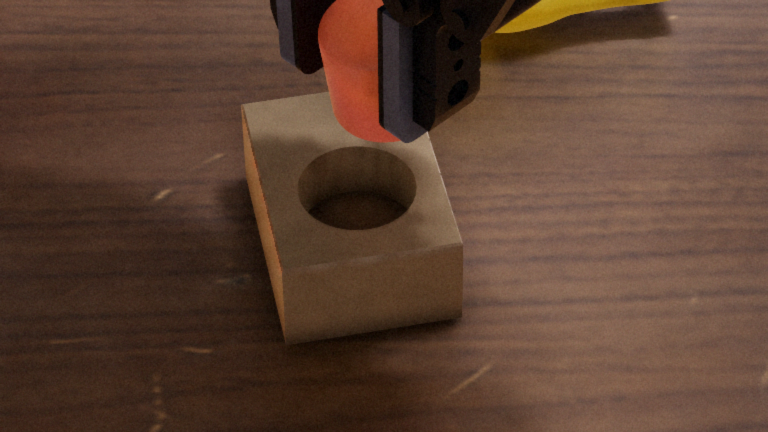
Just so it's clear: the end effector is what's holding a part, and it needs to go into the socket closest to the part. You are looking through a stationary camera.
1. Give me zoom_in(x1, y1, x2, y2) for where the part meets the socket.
zoom_in(270, 0, 600, 330)
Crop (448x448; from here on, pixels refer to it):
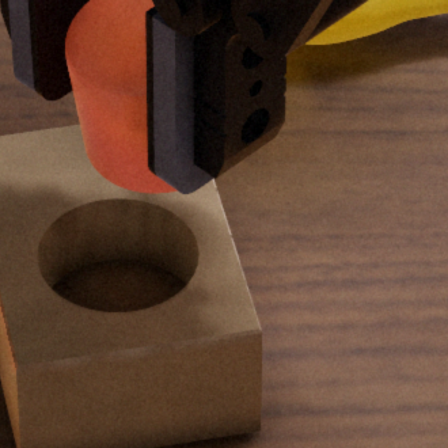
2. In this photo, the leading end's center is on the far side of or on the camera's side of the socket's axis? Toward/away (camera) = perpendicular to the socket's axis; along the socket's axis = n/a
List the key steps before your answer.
Leading end at (163, 132), socket at (118, 254)
Gap along the axis ≈ 23.3 mm
Pushed straight in, it lands at (164, 230)
Its miss has a component of 23.4 px away from the camera
Scale that way ≈ 4.02 px/mm
Offset = 23.4 / 4.02 = 5.8 mm
Answer: Far side
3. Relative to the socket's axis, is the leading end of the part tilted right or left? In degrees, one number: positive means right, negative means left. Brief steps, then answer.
Leading end at (163, 132)
20 mm back along its center line: (147, 54)
If it were straight, that would be at (162, 43)
The difference has a component of 14.8 px left
At about 6.04 px/mm, that's 14.8 / 6.04 = 2.5 mm
Its back end leans asin(2.5 / 20) = 7° that way, so its leading end points right
Answer: +7
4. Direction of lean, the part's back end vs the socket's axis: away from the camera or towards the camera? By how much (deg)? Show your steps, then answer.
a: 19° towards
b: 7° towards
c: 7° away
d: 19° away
Leading end at (163, 132)
20 mm back along its center line: (147, 54)
If it were straight, that would be at (162, 43)
The difference has a component of 9.5 px towards the camera
At about 3.98 px/mm, that's 9.5 / 3.98 = 2.4 mm
Its back end leans asin(2.4 / 20) = 7° that way, so its leading end points away from the camera
Answer: b
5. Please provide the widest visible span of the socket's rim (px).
161
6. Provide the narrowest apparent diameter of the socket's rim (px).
113
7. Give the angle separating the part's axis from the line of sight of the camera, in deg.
41
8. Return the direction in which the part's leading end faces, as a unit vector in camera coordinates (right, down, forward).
[0.13, 0.61, 0.78]
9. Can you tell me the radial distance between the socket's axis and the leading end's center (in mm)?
10.0
